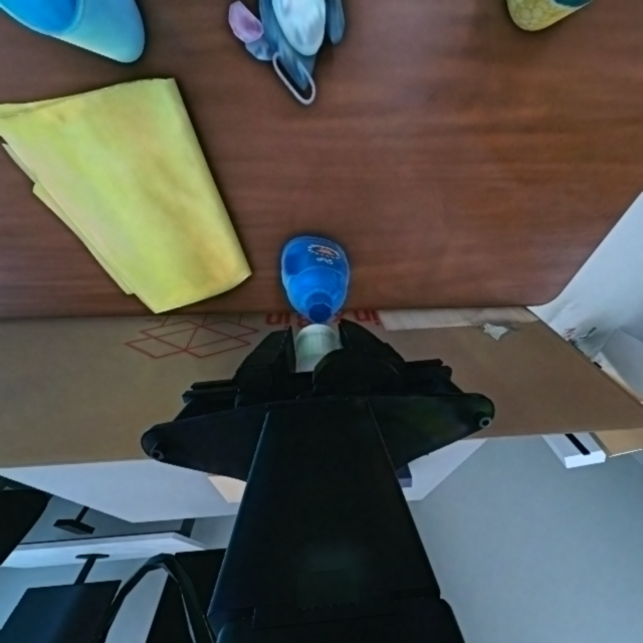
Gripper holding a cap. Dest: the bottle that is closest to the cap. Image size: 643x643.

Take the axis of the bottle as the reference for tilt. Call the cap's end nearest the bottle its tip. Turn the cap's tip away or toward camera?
toward

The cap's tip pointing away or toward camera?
away

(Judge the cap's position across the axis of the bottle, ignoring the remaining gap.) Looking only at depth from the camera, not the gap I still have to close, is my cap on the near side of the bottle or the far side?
It's on the near side.

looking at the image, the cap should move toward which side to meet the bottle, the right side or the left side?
the right side

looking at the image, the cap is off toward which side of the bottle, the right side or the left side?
the left side

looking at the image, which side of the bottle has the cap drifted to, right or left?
left
